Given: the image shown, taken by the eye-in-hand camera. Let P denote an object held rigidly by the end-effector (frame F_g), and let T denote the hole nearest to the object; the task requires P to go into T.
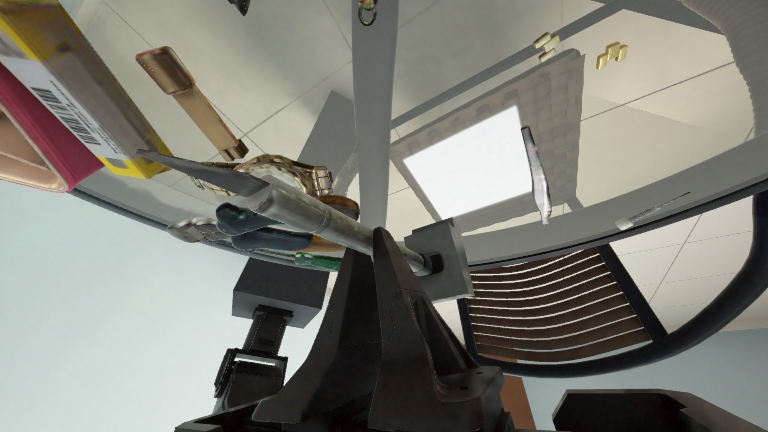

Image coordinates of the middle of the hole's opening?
(431, 263)
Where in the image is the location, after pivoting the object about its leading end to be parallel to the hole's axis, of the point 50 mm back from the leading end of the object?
(390, 253)
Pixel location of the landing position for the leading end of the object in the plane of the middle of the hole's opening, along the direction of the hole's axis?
(424, 266)
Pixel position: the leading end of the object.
(423, 266)
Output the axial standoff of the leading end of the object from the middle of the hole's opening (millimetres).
2.4 mm
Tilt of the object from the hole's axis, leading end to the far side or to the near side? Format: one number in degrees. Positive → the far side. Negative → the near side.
-0.6
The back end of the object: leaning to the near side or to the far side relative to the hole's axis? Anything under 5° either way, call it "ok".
ok
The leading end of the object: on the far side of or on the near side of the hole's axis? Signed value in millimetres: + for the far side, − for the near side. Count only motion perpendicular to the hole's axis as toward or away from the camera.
4.1
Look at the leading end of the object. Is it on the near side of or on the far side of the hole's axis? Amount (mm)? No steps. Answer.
Far side, 4.1 mm
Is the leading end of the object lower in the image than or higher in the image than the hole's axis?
Lower
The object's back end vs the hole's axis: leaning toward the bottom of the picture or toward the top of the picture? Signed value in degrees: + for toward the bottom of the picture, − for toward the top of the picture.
-1.0
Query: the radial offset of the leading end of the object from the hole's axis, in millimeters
6.4 mm
